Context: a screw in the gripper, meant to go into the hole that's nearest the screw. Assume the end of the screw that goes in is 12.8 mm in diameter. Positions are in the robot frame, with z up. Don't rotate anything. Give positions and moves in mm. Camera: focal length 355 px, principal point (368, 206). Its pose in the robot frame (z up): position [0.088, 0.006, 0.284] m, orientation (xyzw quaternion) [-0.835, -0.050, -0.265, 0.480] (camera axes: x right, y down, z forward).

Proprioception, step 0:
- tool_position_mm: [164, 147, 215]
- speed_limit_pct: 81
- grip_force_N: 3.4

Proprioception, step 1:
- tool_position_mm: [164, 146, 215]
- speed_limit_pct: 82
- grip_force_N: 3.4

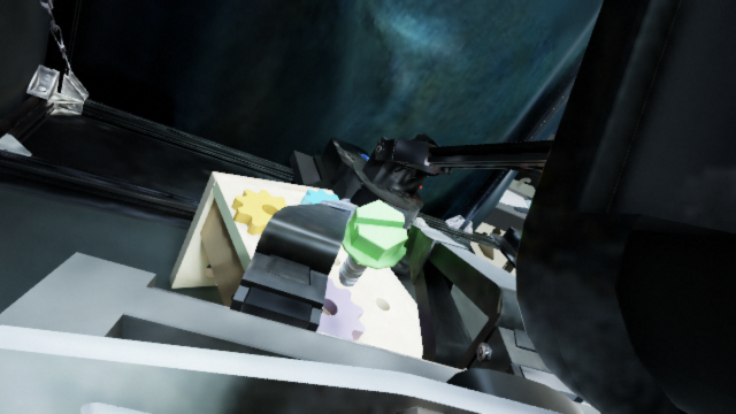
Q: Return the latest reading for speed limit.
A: 82%
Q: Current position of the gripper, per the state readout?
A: [164, 146, 215]
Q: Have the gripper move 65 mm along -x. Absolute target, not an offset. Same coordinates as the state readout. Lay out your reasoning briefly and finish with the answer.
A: Now at [164, 146, 215]
Move by [-65, 0, 0]
x: 164 - 65 = 99
y: 146 + 0 = 146
z: 215 + 0 = 215
Answer: [99, 146, 215]
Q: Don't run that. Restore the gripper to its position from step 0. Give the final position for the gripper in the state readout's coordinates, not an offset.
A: [164, 147, 215]
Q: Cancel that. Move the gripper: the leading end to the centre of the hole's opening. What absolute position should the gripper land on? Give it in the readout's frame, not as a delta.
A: [164, 147, 189]
